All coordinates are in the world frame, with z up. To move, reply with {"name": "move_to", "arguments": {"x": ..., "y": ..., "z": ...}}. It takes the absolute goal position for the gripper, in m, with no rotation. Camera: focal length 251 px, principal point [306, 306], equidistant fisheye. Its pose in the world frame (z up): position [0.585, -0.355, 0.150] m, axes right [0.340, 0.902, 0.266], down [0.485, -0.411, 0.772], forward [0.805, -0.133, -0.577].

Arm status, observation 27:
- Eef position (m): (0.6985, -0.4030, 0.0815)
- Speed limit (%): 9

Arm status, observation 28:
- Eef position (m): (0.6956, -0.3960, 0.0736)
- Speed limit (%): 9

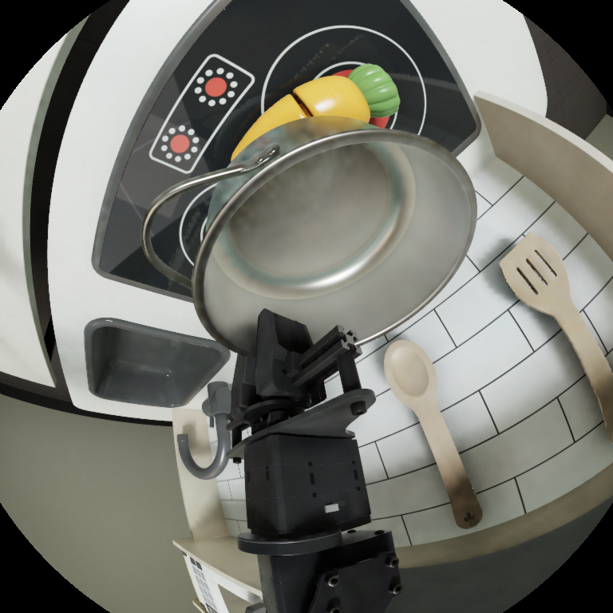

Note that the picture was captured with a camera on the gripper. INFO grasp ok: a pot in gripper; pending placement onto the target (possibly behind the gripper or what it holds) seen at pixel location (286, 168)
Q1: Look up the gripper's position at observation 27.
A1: (0.6985, -0.4030, 0.0815)

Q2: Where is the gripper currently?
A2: (0.6956, -0.3960, 0.0736)

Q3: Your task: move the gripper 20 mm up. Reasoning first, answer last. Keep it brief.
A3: Now at (0.6956, -0.3960, 0.0736)
Move by (0.0000, 0.0000, 0.0200)
x: 0.6956 + 0.0000 = 0.6956
y: -0.3960 + 0.0000 = -0.3960
z: 0.0736 + 0.0200 = 0.0936
Answer: {"name": "move_to", "arguments": {"x": 0.6956, "y": -0.3960, "z": 0.0936}}
